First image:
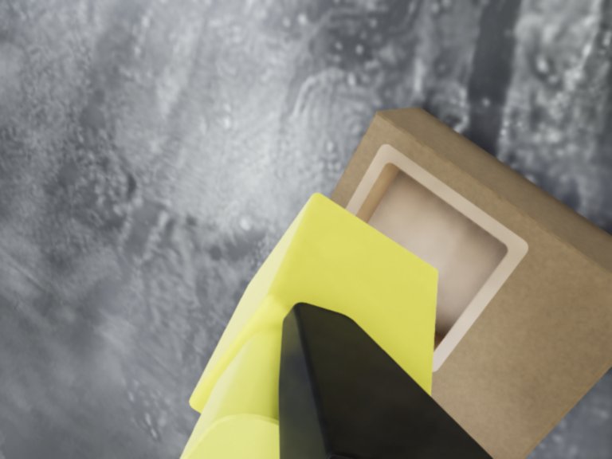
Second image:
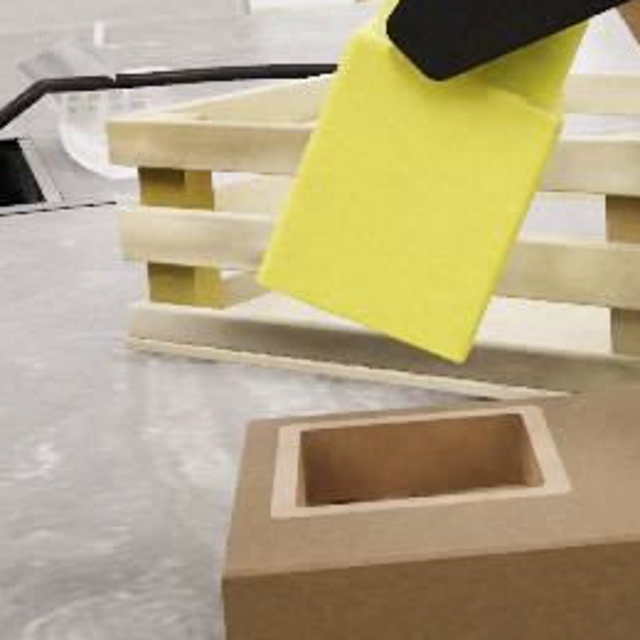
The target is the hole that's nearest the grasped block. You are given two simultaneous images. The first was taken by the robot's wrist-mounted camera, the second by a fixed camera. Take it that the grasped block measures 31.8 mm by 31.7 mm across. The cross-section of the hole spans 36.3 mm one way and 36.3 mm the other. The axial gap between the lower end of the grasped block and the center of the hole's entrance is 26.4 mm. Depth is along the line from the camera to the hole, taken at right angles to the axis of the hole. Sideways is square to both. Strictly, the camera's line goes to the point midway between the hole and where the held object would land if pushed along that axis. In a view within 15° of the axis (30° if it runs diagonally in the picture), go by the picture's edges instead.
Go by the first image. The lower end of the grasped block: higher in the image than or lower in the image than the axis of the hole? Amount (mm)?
higher, 3.9 mm
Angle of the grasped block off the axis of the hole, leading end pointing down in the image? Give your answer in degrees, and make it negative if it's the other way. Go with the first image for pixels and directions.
-24
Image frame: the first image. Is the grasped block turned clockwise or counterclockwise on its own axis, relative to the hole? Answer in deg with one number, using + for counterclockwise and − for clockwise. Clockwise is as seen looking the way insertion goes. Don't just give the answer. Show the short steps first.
Across its leading end, its midline runs from (278, 241) to (397, 318)
Matched to the hole, that would run from (274, 248) to (402, 312)
So it's rolled about 7° clockwise
So: -7
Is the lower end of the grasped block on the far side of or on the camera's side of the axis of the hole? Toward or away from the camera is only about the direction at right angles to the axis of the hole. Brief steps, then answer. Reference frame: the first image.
The first image: leading end at (338, 280), hole at (409, 259)
The second image: leading end at (371, 296), hole at (416, 456)
Let g be the gap along the axis, d the offset away from the first image's camera, and s the offset downward in the first image
s ≈ -3.9 mm
In the first image it looks 15.6 mm out along the axis: 0.47 g + 0.88 d + 0.02 s = 15.6
In the second image it looks 24.3 mm out along the axis: 0.95 g - 0.3 d - 0.13 s = 24.3
Solving: g = 26.2 mm, d = 3.8 mm
So: far side
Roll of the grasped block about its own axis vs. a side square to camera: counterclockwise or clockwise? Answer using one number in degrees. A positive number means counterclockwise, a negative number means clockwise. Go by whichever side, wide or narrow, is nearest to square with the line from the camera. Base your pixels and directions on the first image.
-19
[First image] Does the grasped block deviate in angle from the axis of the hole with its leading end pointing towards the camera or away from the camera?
away
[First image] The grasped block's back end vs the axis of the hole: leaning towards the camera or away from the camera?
towards
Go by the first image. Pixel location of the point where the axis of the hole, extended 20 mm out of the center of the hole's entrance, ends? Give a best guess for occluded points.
(373, 281)
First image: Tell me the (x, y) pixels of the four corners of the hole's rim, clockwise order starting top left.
(387, 159), (510, 248), (430, 357), (324, 269)
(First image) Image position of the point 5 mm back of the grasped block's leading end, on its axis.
(334, 293)
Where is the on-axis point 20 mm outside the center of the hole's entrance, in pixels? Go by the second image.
(408, 331)
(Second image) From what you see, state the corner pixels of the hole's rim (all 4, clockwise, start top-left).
(300, 430), (521, 412), (546, 486), (294, 508)
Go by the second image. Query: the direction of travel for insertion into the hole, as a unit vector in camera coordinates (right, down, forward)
[0.04, 0.98, 0.20]
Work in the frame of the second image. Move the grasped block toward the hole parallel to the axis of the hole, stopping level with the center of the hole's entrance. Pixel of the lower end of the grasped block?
(383, 463)
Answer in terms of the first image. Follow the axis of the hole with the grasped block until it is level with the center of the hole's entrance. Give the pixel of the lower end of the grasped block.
(389, 252)
